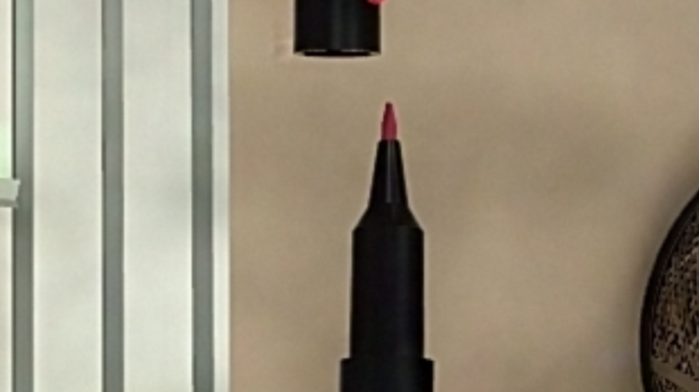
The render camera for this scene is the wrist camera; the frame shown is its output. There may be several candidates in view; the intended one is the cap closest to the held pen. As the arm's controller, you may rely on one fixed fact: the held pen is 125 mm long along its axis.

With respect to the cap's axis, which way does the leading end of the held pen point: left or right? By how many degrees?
1 degree right

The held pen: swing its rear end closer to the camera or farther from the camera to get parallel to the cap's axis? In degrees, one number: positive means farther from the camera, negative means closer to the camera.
+14

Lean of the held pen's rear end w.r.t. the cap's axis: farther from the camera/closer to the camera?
closer

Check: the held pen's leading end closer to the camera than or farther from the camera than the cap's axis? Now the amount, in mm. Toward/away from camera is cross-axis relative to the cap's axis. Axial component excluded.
Can't tell exactly from this view: somewhere between 14 mm closer and 1 mm closer. A closer look or another angle would help.

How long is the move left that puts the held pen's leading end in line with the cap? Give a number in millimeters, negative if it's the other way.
+6

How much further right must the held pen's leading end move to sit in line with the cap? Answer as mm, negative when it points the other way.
-6
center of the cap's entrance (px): (337, 54)
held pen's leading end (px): (389, 101)
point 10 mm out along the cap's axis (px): (336, 135)
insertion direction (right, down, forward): [0.00, -1.00, 0.04]
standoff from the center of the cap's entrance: 6 mm
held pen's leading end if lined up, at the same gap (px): (336, 103)
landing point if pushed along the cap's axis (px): (389, 51)
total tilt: 14 degrees
